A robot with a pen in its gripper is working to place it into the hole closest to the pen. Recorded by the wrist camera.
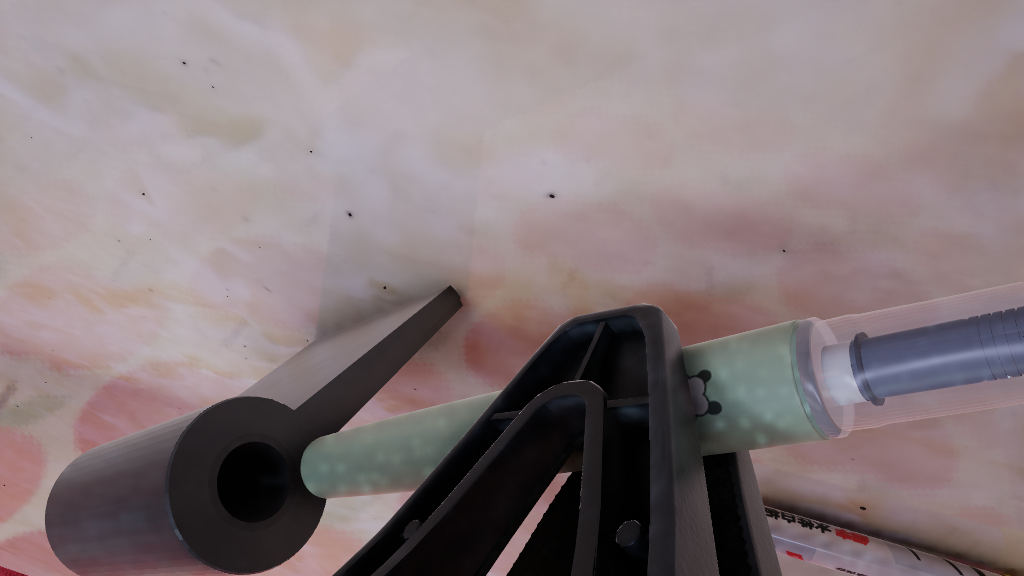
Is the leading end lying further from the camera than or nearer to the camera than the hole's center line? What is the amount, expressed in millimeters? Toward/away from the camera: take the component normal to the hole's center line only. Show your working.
Leading end at (321,468), hole at (255,481)
Gap along the axis ≈ 4.0 mm
Pushed straight in, it lands at (308,470)
Its miss has a component of 54.1 px further from the camera
Scale that way ≈ 5.67 px/mm
Offset = 54.1 / 5.67 = 9.5 mm
Final answer: Further, 9.5 mm
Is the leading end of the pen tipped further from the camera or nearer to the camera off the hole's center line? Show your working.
If it were straight, the pen would be seen about 33° from end-on
It's seen about 36° from end-on
Its rear end leans 36 - 33 = 3° further from the camera, so its leading end points nearer to the camera
Final answer: Nearer
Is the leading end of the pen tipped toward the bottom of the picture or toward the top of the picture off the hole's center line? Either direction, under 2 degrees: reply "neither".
neither
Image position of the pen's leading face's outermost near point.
(296,473)
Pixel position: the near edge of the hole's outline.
(217,489)
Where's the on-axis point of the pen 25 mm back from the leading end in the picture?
(428,448)
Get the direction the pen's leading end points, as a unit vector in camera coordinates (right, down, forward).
[-0.76, 0.26, 0.60]
